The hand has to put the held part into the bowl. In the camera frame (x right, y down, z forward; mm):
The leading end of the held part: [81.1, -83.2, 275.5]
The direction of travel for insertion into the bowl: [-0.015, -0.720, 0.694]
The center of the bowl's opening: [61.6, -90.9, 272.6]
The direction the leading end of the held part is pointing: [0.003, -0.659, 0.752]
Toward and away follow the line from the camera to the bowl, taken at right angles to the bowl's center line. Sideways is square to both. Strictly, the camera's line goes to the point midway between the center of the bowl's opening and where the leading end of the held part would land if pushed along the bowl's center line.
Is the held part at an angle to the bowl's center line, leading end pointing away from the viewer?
yes
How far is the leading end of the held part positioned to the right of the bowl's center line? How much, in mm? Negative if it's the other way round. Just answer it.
+13
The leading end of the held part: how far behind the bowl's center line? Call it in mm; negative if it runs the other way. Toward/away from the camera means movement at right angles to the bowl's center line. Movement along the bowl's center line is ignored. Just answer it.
+16
